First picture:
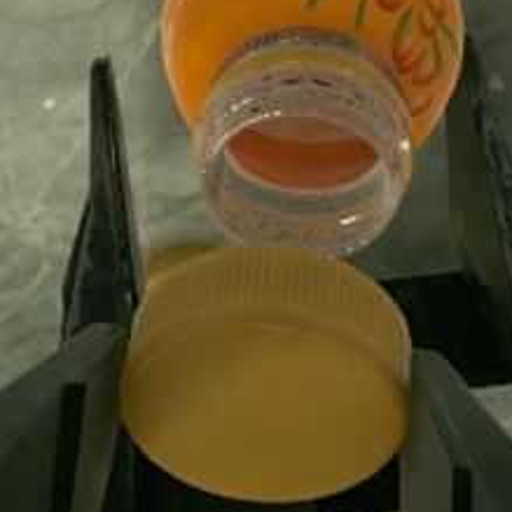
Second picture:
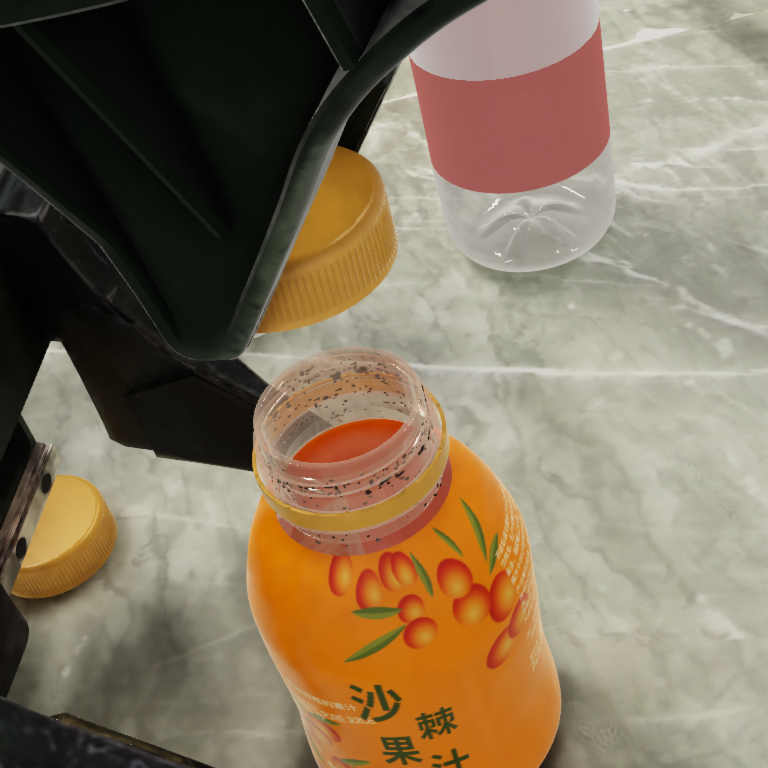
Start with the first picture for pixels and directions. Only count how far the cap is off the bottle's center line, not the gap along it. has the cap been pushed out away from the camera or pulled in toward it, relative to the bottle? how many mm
pushed out away from the camera, 1.8 mm
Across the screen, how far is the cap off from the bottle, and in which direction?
2.3 mm to the left
